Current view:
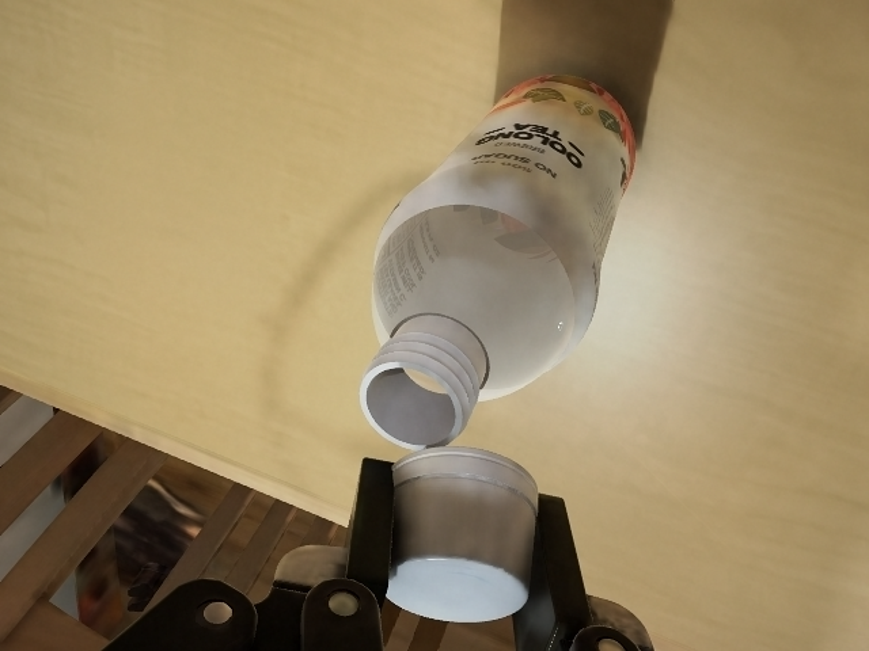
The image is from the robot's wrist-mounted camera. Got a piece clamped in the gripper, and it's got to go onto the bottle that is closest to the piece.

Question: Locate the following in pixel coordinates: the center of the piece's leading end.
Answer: (461, 488)

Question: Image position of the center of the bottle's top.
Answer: (410, 407)

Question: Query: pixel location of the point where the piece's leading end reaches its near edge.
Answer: (488, 449)

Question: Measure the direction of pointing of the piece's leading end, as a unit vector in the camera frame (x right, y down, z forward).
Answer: [0.10, -0.72, 0.68]

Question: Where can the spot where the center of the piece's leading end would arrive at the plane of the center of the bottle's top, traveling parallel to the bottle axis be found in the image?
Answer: (476, 451)

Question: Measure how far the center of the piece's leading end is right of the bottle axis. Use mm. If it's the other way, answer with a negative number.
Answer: 18

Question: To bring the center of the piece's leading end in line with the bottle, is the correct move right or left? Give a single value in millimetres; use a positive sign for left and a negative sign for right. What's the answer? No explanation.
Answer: 18

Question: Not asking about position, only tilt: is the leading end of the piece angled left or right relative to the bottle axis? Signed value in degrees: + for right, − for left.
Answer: -16

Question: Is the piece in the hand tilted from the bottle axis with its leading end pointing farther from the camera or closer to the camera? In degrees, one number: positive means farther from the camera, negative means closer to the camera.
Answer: -11

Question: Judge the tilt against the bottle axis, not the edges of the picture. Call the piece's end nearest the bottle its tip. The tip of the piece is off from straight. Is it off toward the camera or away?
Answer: toward

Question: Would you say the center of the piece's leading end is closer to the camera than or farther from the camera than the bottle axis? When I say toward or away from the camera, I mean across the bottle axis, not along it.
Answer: farther

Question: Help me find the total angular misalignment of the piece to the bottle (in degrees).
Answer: 20°
